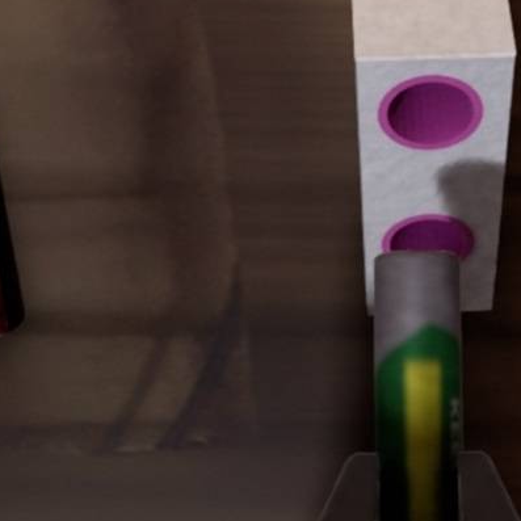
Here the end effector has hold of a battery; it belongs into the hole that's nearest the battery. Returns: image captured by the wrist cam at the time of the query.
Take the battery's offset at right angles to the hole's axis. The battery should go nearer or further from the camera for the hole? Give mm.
Further, 5.4 mm.

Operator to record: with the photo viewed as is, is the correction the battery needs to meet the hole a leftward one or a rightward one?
Rightward

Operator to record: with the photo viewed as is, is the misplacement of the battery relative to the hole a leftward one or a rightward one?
Leftward

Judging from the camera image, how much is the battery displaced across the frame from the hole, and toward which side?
3.3 mm toward the left

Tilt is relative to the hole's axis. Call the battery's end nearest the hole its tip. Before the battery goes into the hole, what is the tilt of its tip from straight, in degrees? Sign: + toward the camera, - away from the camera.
+31°

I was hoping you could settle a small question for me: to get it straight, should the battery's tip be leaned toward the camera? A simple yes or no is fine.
No

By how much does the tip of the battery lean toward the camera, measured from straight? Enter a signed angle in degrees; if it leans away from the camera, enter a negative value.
31°

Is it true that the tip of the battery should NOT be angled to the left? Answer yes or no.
no

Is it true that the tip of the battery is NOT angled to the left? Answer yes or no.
yes
